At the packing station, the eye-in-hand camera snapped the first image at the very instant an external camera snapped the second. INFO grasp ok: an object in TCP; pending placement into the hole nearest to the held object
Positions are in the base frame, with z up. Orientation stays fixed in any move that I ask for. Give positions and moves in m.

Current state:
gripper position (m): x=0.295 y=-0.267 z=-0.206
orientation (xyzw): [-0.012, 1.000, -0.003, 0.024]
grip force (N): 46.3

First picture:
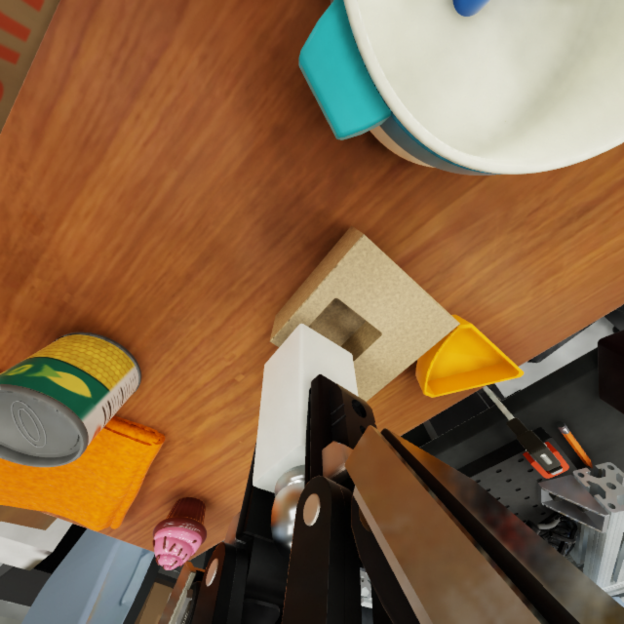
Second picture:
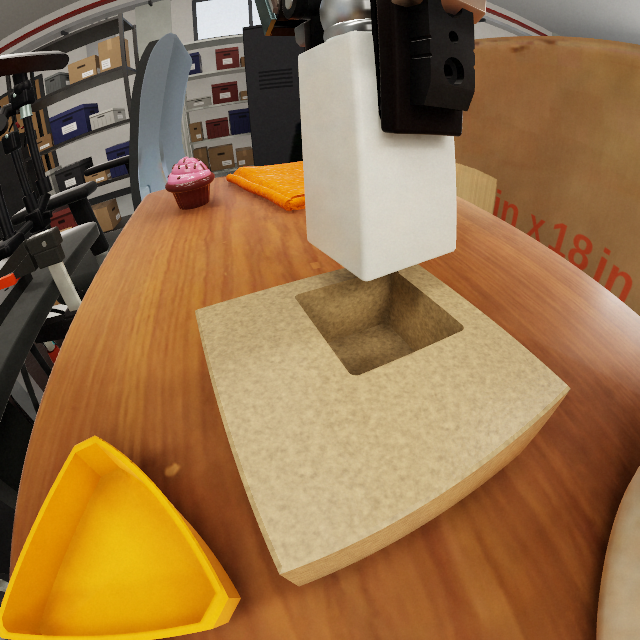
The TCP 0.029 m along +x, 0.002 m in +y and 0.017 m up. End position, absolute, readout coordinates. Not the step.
x=0.324 y=-0.265 z=-0.189

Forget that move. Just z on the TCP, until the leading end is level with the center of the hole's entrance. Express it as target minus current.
x=0.000 y=0.000 z=-0.012
